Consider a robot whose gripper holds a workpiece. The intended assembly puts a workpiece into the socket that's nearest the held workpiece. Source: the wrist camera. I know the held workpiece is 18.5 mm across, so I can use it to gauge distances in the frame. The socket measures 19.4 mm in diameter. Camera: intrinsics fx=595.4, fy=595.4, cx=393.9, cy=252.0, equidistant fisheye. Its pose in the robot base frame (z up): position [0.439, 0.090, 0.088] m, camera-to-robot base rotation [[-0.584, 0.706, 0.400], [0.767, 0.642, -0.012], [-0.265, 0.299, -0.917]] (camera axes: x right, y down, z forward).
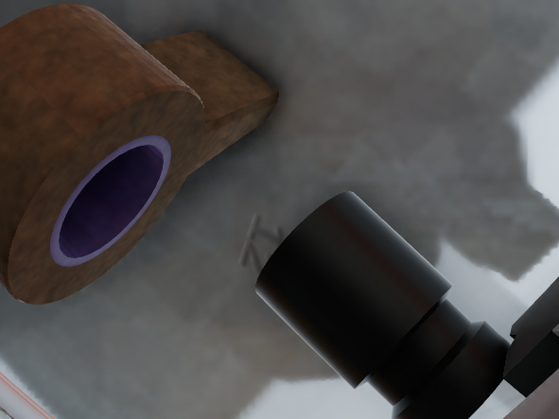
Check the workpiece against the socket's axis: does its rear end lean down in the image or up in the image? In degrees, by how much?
4° down
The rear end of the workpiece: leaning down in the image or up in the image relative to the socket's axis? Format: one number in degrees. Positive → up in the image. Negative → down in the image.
-4
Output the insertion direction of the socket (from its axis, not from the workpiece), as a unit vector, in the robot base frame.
[0.00, -1.00, 0.00]
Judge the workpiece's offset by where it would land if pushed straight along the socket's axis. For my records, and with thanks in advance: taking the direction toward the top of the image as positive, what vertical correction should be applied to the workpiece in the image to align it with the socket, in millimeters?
-13.2 mm
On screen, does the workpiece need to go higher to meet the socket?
No
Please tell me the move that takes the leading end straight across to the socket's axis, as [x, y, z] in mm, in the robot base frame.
[9.7, 0.0, 9.4]
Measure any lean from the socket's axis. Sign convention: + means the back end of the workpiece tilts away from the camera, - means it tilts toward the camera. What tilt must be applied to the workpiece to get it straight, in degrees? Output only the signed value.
+6
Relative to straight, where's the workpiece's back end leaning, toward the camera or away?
It's leaning toward the camera.
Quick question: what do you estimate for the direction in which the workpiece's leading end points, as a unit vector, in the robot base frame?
[-0.01, -0.99, -0.12]
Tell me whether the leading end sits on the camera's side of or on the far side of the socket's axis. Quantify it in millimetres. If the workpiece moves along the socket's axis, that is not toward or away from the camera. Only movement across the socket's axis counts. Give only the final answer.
2.6 mm to the far side
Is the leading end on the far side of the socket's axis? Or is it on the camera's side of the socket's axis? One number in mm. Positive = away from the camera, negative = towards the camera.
2.6
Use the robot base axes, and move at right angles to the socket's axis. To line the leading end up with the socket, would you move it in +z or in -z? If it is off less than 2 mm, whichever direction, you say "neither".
+z
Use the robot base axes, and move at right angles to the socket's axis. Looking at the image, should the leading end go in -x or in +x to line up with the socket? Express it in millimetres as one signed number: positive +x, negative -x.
9.7
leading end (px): [305, 243]
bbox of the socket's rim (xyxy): [59, 145, 163, 257]
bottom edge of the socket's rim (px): [68, 257]
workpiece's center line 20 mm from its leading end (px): [415, 348]
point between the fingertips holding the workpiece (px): [513, 392]
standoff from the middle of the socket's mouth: 23.6 mm
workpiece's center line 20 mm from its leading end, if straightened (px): [421, 340]
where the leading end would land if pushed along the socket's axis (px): [181, 136]
